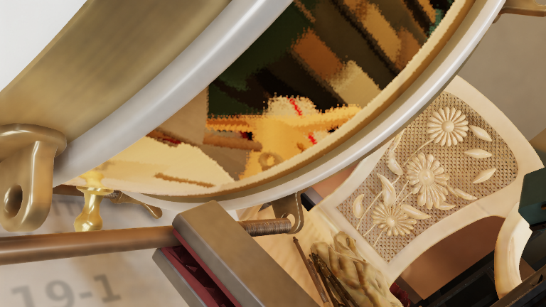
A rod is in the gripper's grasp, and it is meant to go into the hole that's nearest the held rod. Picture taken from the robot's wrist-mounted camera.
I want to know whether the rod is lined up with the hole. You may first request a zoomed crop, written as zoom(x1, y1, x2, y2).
zoom(230, 170, 340, 280)
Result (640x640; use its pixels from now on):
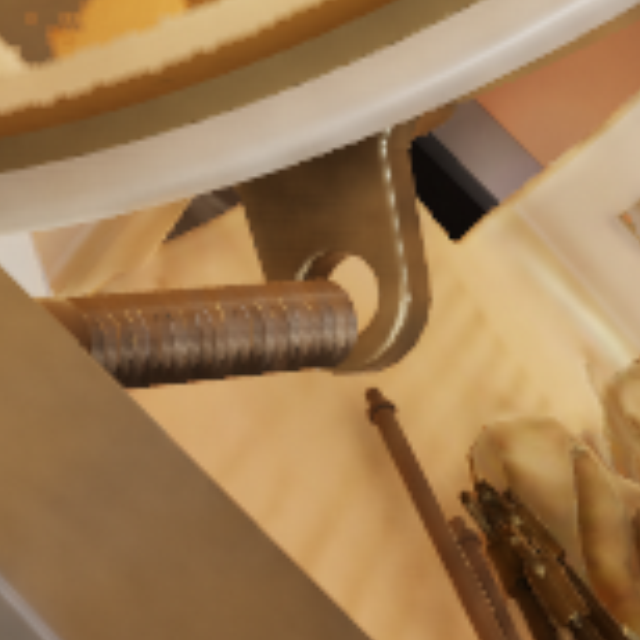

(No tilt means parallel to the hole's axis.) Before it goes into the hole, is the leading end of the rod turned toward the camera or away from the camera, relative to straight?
toward

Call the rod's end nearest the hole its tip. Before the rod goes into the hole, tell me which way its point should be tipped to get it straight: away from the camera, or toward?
Away

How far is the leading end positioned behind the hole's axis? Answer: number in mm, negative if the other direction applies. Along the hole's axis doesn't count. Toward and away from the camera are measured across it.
-6.1

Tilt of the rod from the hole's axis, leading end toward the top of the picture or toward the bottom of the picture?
up

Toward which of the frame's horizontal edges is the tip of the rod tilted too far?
Toward the top edge
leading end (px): (331, 322)
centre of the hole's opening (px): (338, 294)
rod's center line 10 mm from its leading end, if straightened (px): (261, 318)
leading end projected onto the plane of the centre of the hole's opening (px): (406, 326)
